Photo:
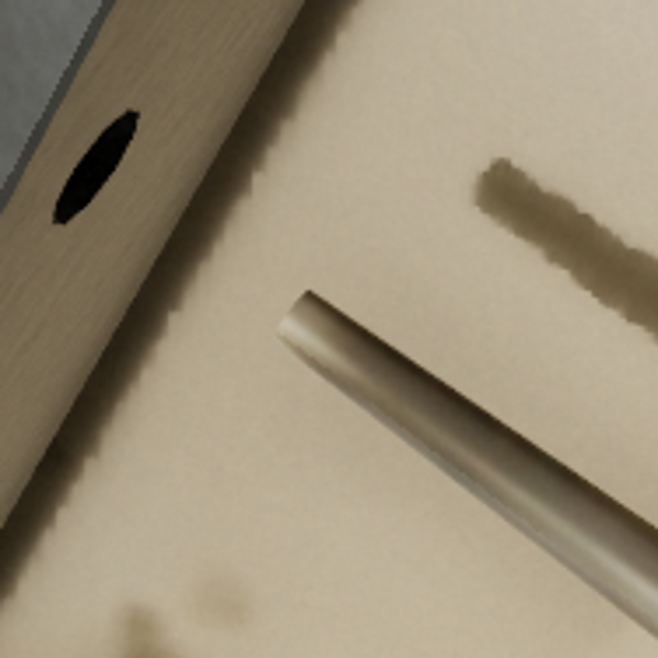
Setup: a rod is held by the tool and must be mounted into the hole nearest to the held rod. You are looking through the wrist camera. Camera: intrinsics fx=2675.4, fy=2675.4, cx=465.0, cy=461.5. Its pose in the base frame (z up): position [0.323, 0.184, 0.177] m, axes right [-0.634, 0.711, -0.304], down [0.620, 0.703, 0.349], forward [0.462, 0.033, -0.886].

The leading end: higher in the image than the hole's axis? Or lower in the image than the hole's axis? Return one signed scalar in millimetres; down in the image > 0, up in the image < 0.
0.3
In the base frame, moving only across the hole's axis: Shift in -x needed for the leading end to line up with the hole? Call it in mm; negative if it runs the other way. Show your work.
Move down in the image ≈ -0.3 mm, along [0.88, 0.16, 0.45]
Move away from the camera ≈ -2.2 mm, along [0.45, 0.08, -0.89]
x: -0.3 × 0.88 + -2.2 × 0.45 = -1.3 mm
So: 1.3
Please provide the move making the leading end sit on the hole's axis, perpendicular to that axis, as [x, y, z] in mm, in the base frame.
[-1.3, -0.2, 1.8]
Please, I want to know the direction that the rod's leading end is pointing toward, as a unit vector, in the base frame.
[0.17, -0.99, -0.01]
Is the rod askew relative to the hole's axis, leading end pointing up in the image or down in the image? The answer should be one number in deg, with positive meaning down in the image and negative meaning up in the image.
-1
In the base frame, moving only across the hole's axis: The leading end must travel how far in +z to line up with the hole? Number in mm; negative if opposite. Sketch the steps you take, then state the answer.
Move down in the image ≈ -0.3 mm, along [0.88, 0.16, 0.45]
Move away from the camera ≈ -2.2 mm, along [0.45, 0.08, -0.89]
z: -0.3 × 0.45 + -2.2 × -0.89 = 1.8 mm
So: 1.8
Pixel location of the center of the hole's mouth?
[95, 168]
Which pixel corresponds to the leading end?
[291, 314]
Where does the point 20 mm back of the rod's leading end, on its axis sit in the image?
[547, 501]
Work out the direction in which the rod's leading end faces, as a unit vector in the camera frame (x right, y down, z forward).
[-0.81, -0.59, 0.06]
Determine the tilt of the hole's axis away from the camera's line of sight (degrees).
77°
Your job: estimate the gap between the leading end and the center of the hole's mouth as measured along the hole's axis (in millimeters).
15.1 mm
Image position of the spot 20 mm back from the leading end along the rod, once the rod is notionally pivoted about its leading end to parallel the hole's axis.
[550, 498]
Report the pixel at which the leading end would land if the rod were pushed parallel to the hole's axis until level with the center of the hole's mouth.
[99, 176]
